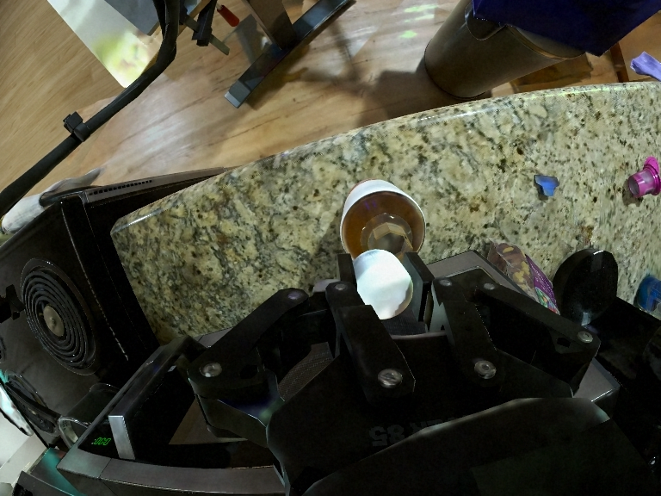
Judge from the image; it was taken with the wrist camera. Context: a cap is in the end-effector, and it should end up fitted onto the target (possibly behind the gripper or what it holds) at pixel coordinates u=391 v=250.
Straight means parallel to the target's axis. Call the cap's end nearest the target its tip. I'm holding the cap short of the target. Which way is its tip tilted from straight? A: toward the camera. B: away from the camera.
A
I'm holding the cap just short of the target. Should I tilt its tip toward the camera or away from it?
Away from the camera.
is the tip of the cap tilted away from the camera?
no
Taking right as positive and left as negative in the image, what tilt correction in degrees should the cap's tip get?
4°
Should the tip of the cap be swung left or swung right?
It should be swung right.
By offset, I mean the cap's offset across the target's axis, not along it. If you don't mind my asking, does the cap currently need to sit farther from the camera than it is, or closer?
closer
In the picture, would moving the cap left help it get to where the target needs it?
No
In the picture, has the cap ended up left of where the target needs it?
Yes
